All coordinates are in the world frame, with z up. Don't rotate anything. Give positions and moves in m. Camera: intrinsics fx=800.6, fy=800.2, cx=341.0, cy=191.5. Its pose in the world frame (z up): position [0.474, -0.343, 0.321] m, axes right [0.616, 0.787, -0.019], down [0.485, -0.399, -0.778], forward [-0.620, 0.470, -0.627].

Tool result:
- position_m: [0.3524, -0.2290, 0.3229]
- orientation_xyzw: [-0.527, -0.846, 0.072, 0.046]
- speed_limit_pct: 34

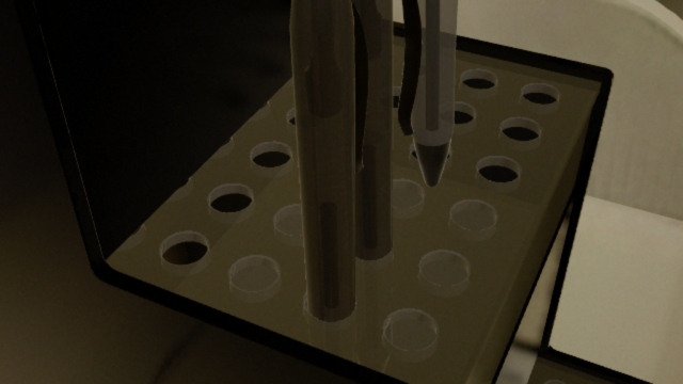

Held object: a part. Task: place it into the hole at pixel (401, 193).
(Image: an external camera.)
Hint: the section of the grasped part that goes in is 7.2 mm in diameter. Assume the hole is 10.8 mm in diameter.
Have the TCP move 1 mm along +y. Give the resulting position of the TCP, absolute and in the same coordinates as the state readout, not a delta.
[0.3524, -0.2280, 0.3229]
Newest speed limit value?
34%
